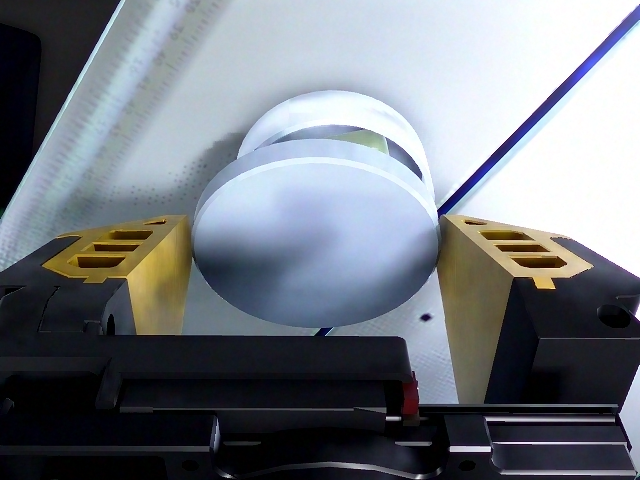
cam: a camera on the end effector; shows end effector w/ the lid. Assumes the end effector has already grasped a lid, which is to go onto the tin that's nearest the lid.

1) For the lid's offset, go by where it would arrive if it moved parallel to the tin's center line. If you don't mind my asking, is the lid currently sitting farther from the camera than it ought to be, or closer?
closer
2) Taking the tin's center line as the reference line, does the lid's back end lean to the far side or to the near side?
Far side
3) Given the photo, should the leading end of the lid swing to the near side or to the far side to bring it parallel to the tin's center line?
Far side
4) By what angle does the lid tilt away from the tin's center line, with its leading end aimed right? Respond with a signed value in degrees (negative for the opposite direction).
1
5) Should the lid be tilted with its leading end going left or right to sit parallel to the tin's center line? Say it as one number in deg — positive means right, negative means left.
-1
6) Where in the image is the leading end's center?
(316, 234)
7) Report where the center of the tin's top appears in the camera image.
(332, 210)
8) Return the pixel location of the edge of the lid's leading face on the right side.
(438, 232)
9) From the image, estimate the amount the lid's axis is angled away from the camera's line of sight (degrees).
46°
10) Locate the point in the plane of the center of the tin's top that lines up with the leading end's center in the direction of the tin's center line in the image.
(315, 187)
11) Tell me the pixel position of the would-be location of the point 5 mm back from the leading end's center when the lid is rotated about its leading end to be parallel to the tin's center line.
(316, 245)
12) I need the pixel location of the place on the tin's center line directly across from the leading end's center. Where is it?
(334, 259)
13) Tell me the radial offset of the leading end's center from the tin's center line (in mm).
10.5 mm
